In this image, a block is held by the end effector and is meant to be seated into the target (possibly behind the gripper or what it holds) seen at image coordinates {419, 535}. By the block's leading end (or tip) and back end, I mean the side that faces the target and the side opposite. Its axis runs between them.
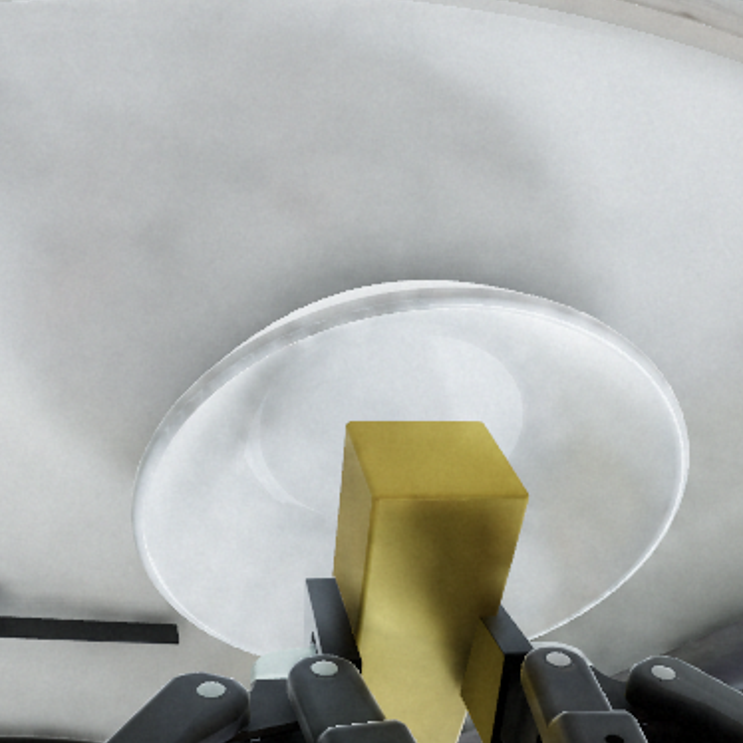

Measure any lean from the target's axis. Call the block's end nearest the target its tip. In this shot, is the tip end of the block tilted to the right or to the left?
It's tilted to the left.
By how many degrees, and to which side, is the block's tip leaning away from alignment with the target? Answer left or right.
4.0 degrees, left
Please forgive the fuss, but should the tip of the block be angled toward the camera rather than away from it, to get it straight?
Yes
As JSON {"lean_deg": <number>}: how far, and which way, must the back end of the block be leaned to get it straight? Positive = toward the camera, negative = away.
{"lean_deg": -13.1}
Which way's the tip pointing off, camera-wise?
Away from the camera.
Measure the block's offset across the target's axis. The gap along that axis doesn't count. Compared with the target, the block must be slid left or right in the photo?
Right
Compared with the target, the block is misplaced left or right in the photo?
Left
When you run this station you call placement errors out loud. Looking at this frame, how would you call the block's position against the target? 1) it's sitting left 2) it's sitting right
1
